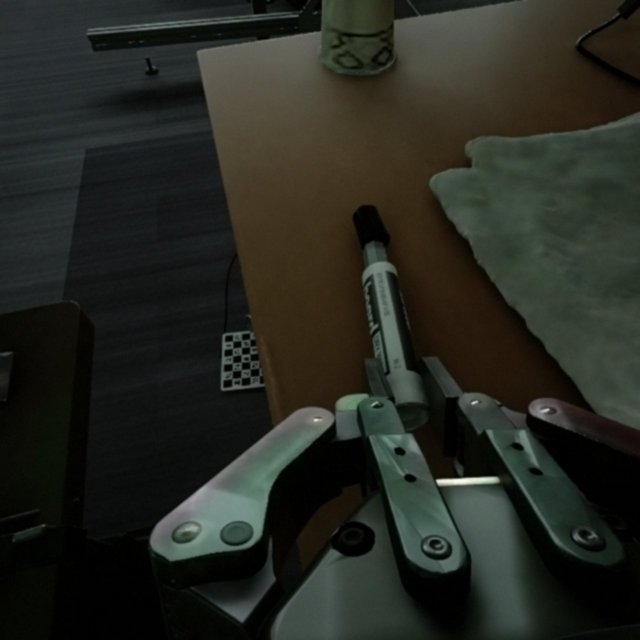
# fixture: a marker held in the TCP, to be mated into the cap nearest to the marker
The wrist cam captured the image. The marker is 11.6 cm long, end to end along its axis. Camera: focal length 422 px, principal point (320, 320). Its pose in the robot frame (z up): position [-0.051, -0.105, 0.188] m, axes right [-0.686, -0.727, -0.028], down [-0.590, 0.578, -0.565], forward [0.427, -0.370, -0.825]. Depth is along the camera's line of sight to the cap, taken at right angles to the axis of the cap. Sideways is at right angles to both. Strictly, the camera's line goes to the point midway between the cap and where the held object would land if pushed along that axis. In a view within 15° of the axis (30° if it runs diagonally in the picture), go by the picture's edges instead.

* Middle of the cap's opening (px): (375, 243)

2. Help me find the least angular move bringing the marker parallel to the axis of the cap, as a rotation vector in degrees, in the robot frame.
[-7, -12, 10]
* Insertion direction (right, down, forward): [-0.20, -0.80, 0.56]
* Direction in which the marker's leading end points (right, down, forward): [-0.01, -0.66, 0.75]

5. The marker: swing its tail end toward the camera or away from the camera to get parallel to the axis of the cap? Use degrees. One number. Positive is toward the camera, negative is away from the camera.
-16

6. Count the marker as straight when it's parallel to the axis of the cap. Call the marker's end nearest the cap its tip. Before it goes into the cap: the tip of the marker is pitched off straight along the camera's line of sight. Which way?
Away from the lens

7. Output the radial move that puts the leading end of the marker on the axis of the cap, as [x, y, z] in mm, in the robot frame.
[-0.9, -1.4, 1.9]
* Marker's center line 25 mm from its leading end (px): (379, 275)

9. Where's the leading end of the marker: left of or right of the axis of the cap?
Left
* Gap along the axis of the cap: 0.0037 m

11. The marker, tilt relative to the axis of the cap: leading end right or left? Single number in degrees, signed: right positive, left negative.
5

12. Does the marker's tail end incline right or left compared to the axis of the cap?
Left
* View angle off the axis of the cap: 48 degrees
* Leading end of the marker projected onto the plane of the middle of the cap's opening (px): (372, 245)
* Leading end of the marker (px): (374, 250)
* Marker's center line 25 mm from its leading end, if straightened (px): (386, 282)
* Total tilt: 17 degrees
